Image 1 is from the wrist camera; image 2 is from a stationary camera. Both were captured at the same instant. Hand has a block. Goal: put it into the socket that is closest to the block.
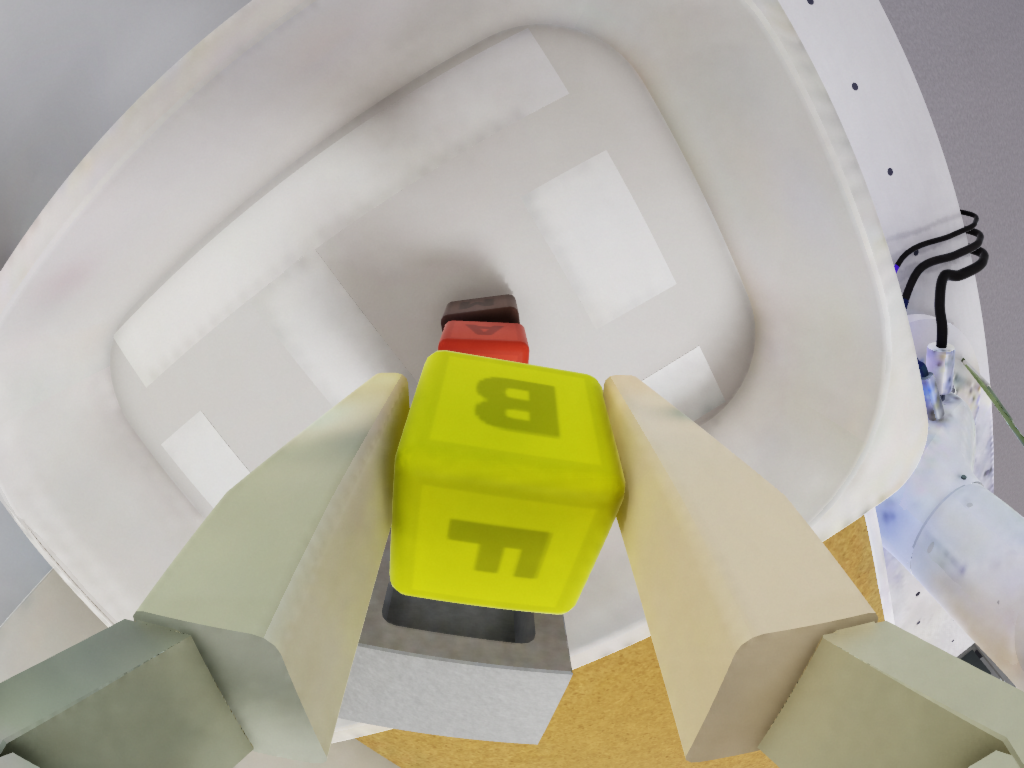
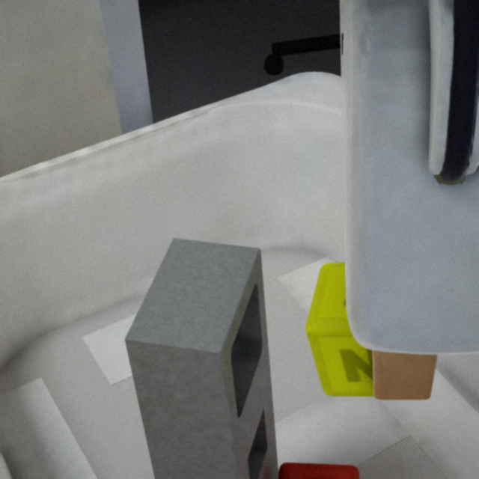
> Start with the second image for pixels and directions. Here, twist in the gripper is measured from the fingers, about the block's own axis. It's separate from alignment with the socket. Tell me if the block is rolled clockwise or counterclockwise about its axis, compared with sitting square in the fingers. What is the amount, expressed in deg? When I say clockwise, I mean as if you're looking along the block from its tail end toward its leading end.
Clockwise, 1 deg

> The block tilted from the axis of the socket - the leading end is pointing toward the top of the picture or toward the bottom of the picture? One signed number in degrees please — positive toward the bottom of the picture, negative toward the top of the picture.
8

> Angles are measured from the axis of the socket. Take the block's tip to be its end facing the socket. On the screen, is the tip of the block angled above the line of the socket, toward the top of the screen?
No

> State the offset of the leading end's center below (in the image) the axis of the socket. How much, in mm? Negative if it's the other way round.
-11.0

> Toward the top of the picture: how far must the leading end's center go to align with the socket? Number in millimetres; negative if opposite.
-11.0

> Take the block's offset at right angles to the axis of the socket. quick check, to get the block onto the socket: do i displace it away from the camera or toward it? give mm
away from the camera, 13.6 mm

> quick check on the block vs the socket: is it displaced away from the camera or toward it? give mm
toward the camera, 13.6 mm

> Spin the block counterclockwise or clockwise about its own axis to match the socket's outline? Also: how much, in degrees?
Counterclockwise, 1 deg

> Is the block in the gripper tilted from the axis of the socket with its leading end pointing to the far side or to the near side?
Far side

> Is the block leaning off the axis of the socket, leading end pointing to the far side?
Yes
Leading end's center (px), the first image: (485, 544)
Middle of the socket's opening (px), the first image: (462, 583)
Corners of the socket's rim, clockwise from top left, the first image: (401, 529), (527, 550), (536, 645), (379, 622)
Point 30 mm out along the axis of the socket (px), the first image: (482, 488)
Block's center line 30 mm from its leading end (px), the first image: (512, 426)
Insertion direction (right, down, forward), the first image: [-0.21, 0.92, 0.34]
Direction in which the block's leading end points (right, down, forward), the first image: [-0.18, 0.84, 0.51]
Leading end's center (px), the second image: (321, 329)
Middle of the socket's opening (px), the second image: (247, 350)
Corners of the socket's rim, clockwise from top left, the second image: (256, 279), (262, 349), (238, 422), (230, 352)
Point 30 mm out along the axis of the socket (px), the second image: (329, 362)
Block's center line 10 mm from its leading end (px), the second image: (349, 328)
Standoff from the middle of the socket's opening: 27.7 mm
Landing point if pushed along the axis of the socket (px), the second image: (243, 318)
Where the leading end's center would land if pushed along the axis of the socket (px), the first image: (463, 633)
